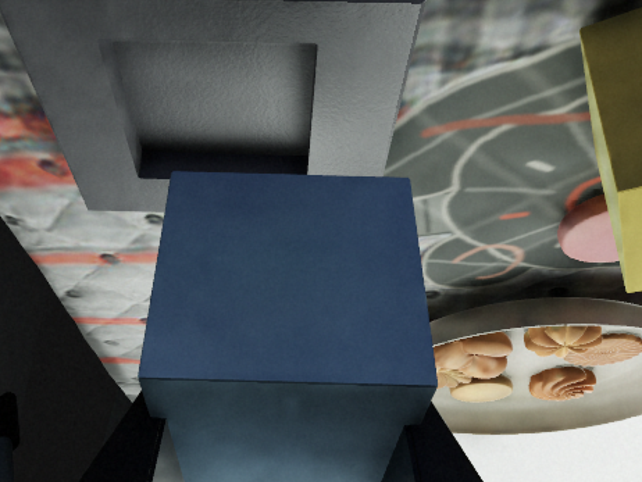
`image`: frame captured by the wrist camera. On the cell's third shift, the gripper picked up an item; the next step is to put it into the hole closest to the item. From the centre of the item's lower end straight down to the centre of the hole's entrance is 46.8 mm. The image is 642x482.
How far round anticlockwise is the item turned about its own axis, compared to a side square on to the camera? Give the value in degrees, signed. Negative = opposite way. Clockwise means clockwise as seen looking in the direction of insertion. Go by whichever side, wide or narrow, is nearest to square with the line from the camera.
-1
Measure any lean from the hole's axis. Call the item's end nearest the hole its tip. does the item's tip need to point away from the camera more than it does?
no
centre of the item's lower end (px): (286, 253)
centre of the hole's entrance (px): (215, 120)
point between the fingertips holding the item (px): (290, 317)
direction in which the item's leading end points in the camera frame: [0.03, -0.82, 0.57]
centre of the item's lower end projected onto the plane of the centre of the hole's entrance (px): (289, 125)
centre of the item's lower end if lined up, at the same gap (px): (204, 248)
